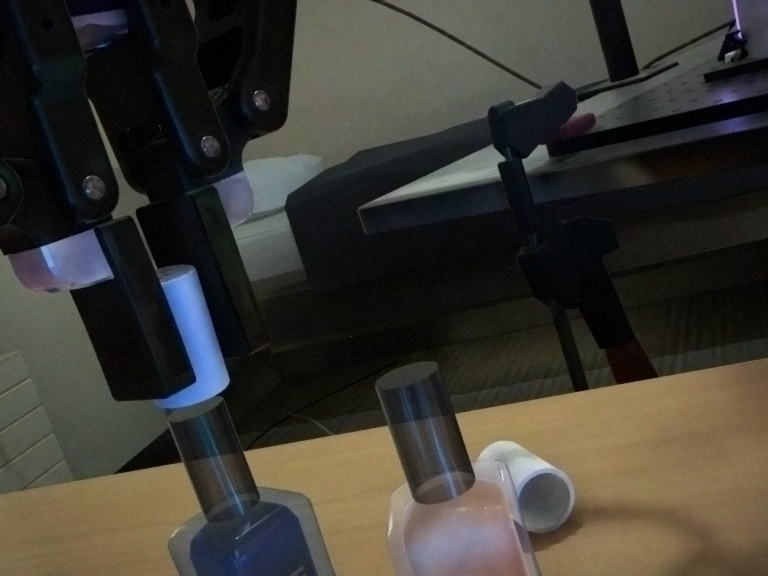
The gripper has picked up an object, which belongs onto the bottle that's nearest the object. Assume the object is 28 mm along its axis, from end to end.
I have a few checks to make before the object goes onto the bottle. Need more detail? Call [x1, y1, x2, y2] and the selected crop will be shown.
[130, 350, 240, 460]
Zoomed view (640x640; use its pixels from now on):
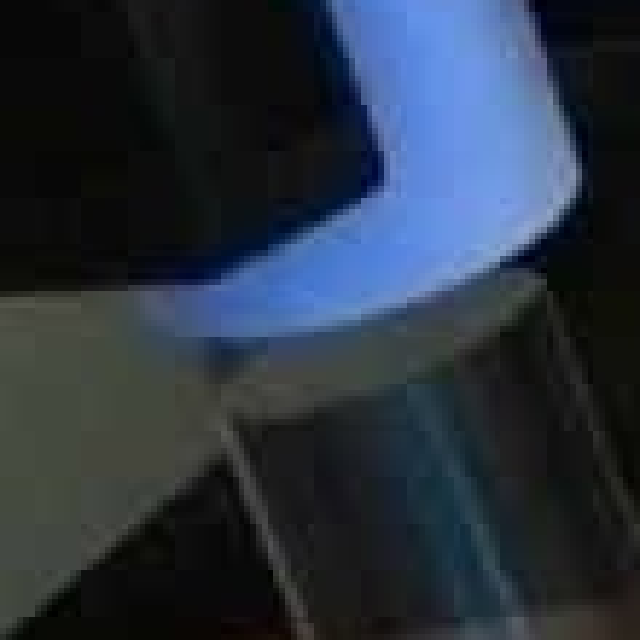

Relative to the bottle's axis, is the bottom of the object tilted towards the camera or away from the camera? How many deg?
Away, 6°

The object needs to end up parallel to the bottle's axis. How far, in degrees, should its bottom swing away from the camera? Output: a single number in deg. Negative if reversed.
-6

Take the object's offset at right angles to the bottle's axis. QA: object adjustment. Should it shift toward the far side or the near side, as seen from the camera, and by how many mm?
Near side, 1.7 mm

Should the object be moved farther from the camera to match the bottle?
No

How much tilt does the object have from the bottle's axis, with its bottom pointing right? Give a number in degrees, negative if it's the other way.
-4

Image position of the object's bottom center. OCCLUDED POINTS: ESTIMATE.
[363, 240]

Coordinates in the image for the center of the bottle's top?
[376, 341]

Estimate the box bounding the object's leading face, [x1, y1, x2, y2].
[143, 145, 580, 342]

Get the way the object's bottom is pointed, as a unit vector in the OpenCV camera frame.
[0.22, 0.93, 0.28]

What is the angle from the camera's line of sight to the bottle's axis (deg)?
75°

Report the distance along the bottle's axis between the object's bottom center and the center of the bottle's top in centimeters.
0.34 cm

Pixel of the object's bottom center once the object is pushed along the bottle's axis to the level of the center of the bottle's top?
[394, 321]
